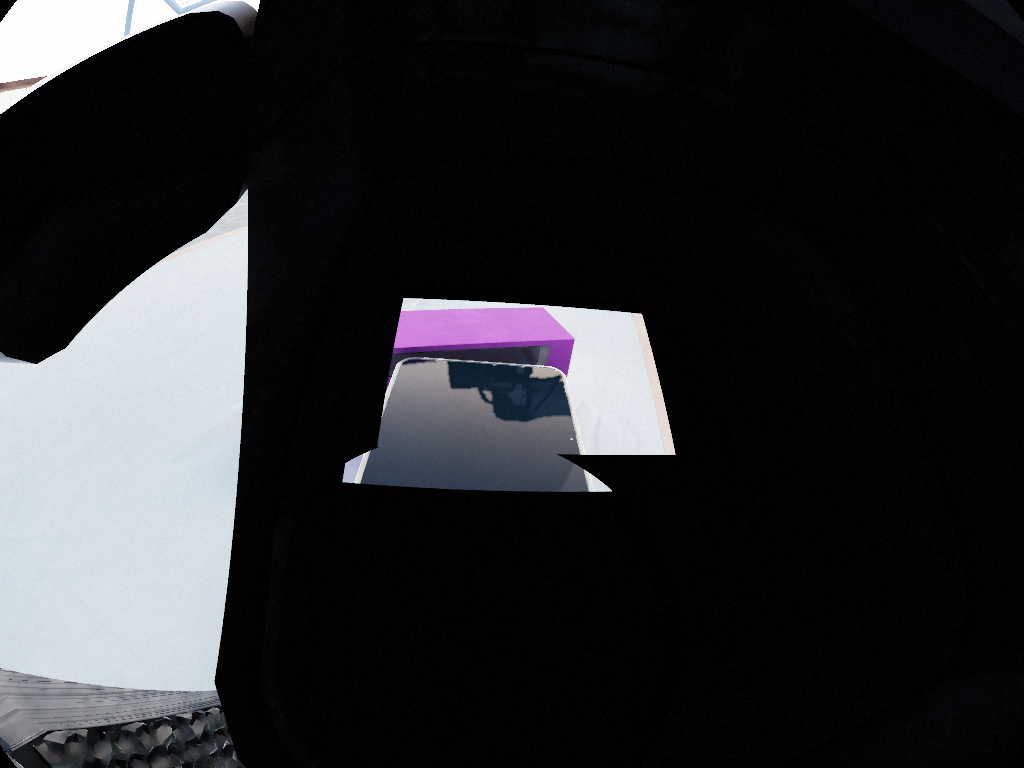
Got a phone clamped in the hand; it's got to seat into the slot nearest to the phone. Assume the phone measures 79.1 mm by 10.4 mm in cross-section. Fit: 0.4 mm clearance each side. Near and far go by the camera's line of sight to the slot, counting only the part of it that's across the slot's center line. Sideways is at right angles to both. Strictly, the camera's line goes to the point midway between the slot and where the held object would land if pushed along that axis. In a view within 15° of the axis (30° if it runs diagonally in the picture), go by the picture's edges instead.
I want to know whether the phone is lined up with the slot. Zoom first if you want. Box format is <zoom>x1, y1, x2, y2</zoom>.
<zoom>330, 180, 710, 560</zoom>
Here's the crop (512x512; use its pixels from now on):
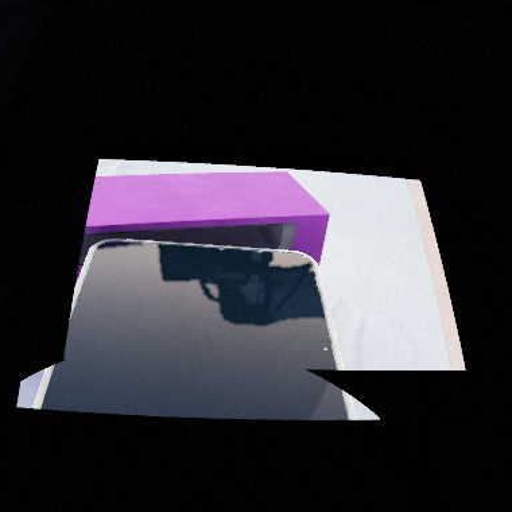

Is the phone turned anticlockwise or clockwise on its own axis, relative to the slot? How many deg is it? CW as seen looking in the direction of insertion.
1 deg anticlockwise

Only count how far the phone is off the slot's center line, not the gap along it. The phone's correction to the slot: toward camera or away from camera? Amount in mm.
Toward camera, 2 mm.

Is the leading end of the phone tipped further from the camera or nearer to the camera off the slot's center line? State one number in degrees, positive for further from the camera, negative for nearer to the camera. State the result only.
7

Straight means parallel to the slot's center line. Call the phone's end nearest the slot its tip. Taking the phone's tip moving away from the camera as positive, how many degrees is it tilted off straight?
7°

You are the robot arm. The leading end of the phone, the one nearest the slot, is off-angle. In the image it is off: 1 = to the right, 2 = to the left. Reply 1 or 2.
1

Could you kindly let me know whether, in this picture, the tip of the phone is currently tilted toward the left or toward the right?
The tip is tilted toward the right.
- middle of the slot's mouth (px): [181, 243]
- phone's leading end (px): [203, 254]
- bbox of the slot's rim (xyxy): [71, 224, 283, 264]
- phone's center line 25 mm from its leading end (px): [201, 295]
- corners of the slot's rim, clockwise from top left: [71, 236], [283, 224], [279, 250], [72, 264]
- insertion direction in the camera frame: [-0.32, -0.52, 0.79]
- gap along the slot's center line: 10 mm
